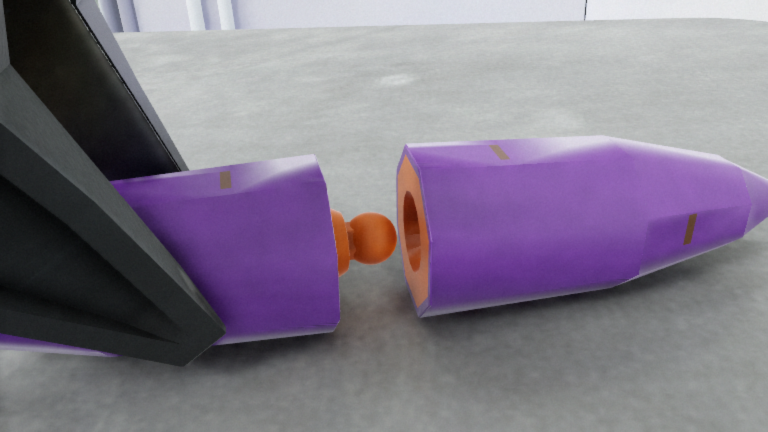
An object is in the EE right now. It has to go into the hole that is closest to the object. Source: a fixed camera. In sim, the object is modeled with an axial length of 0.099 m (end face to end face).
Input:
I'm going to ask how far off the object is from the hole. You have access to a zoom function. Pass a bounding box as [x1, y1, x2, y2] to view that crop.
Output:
[200, 130, 440, 370]
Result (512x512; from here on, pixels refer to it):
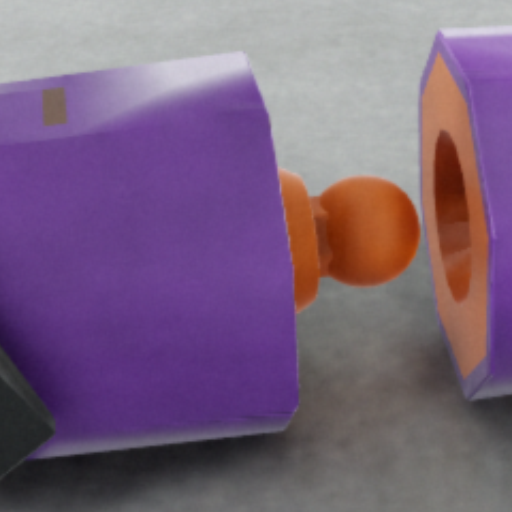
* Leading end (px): [418, 224]
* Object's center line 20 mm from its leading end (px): [214, 249]
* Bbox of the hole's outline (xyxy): [435, 133, 471, 302]
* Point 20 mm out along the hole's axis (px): [248, 239]
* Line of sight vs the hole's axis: 80°
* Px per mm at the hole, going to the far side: 1.8
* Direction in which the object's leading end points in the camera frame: [0.97, -0.11, 0.20]
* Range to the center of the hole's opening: 14.1 cm
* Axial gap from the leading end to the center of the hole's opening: 0.0034 m
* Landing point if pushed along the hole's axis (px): [452, 220]

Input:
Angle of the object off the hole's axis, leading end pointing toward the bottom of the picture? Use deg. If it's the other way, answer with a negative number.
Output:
-1
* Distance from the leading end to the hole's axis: 0.0004 m
